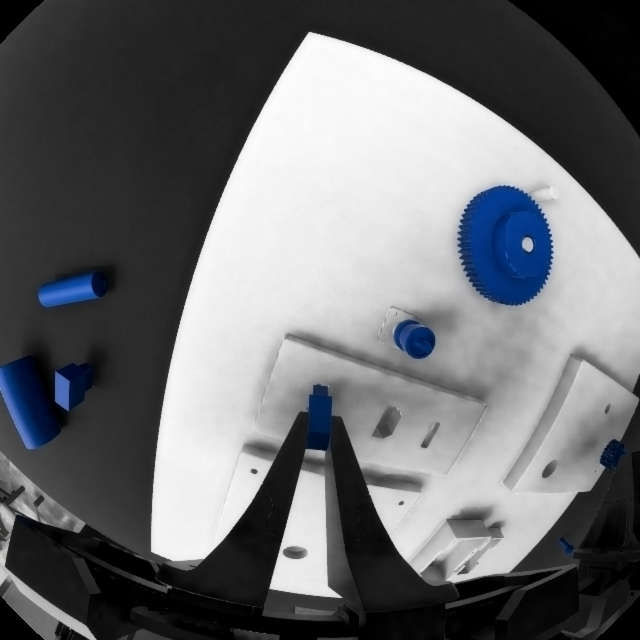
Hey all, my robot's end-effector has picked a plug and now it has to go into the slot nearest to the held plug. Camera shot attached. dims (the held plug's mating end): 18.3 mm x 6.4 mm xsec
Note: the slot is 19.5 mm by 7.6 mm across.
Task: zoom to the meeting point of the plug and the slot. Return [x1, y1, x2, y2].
[280, 350, 380, 450]
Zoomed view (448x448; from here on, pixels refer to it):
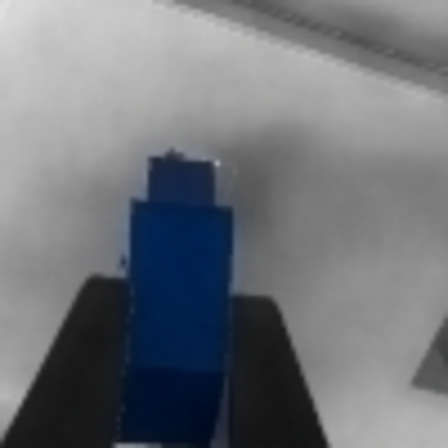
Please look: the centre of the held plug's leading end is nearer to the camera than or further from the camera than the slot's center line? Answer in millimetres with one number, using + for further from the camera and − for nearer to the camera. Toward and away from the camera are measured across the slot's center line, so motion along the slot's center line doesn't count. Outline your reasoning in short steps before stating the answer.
Leading end at (172, 233), slot at (169, 239)
Gap along the axis ≈ 2.5 mm
Pushed straight in, it lands at (171, 222)
Its miss has a component of 16.8 px nearer to the camera
Scale that way ≈ 8.54 px/mm
Offset = 16.8 / 8.54 = 2.0 mm
=> -2.0
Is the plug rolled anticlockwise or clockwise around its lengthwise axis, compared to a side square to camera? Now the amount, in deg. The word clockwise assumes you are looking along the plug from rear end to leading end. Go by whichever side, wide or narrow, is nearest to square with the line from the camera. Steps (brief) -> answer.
Across its leading end, its midline runs from (140, 230) to (203, 236)
Square to the camera, that would run from (140, 232) to (203, 234)
So it's rolled about 5° clockwise
=> 5 degrees clockwise
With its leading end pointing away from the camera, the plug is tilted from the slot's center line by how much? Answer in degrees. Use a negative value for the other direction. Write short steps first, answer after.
If it were straight, the plug would be seen about 26° from end-on
It's seen about 36° from end-on
Its rear end leans 36 - 26 = 10° further from the camera, so its leading end points nearer to the camera
=> -10
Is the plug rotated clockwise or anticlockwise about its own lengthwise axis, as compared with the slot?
Anticlockwise
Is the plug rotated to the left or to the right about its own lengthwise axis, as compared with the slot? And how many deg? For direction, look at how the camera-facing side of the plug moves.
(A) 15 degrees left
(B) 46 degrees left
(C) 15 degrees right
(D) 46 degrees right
A
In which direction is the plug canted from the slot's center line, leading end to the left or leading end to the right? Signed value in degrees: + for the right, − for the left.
4
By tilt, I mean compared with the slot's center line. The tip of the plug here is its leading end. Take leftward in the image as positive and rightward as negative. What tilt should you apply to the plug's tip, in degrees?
4°
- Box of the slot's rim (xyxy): [103, 148, 238, 325]
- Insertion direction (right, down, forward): [-0.05, -0.18, 0.98]
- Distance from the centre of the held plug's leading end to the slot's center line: 2.0 mm
